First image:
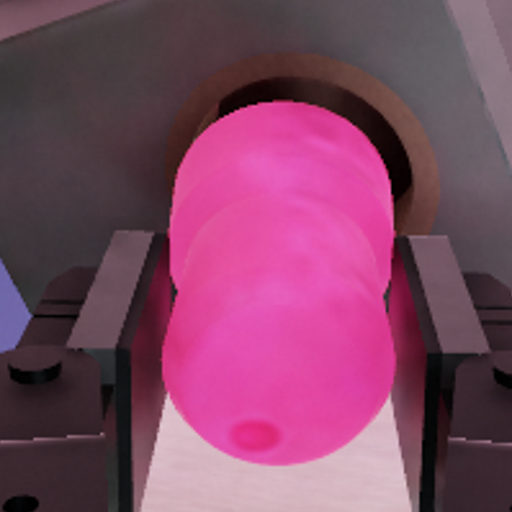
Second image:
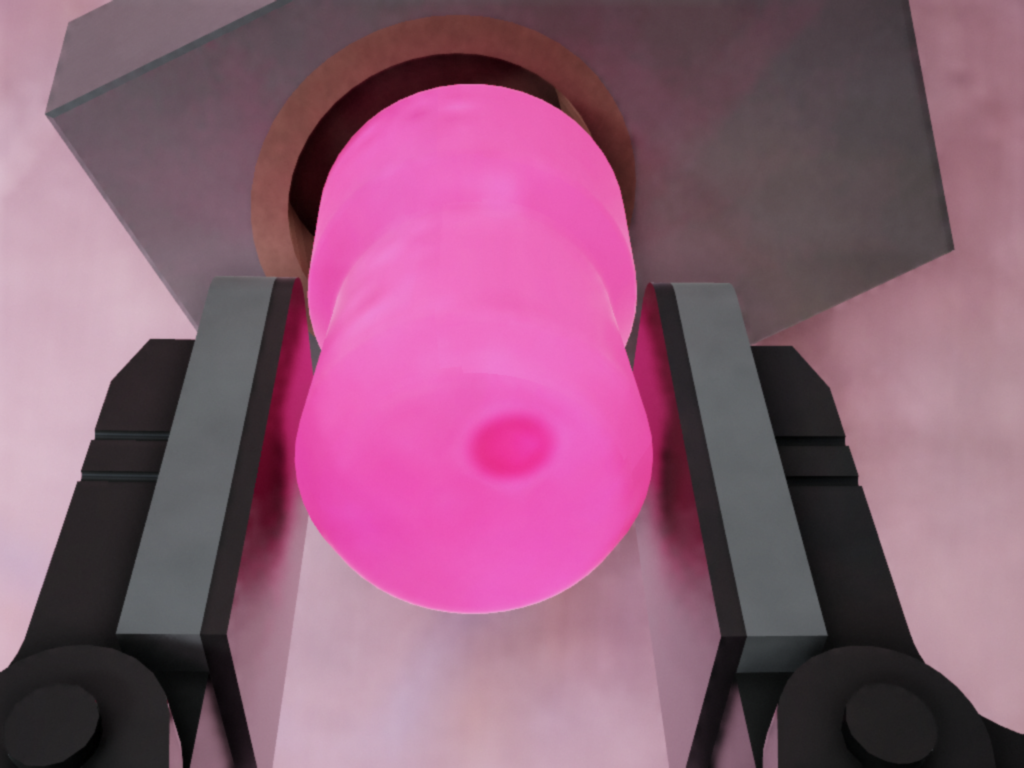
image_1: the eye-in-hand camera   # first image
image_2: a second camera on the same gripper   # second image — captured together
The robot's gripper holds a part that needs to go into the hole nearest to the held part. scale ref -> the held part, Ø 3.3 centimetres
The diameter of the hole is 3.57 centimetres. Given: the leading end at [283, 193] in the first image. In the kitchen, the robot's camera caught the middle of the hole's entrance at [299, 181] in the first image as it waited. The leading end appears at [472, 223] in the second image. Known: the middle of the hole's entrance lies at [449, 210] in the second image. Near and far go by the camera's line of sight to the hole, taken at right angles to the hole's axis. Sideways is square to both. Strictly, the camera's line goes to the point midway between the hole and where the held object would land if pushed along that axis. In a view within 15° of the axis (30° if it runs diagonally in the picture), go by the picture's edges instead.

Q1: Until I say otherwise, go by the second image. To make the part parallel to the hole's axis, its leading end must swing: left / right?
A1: left
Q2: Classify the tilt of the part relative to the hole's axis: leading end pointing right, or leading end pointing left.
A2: right
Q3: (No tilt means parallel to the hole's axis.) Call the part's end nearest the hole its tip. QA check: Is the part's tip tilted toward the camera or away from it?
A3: The tip is tilted 4° away from the camera.
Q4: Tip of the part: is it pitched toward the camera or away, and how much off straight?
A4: Away, 4°
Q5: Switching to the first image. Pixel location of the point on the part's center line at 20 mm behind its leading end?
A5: [281, 262]
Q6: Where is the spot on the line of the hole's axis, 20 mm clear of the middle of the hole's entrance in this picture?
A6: [272, 245]
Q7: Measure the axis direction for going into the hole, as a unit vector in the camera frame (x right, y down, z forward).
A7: [0.18, -0.40, 0.90]
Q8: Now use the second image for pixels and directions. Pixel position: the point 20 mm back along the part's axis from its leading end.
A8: [473, 316]
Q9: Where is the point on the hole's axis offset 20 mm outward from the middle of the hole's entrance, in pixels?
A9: [486, 297]
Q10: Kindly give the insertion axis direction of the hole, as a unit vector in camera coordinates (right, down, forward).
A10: [-0.22, -0.55, 0.81]
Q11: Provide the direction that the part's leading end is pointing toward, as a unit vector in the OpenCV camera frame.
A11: [-0.03, -0.56, 0.83]
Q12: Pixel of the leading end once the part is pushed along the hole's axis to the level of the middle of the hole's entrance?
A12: [465, 207]
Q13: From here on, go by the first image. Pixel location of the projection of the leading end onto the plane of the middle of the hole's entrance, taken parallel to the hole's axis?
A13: [288, 181]
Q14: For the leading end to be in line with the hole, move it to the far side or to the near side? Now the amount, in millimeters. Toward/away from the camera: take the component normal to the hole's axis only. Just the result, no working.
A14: 0.8 mm to the near side
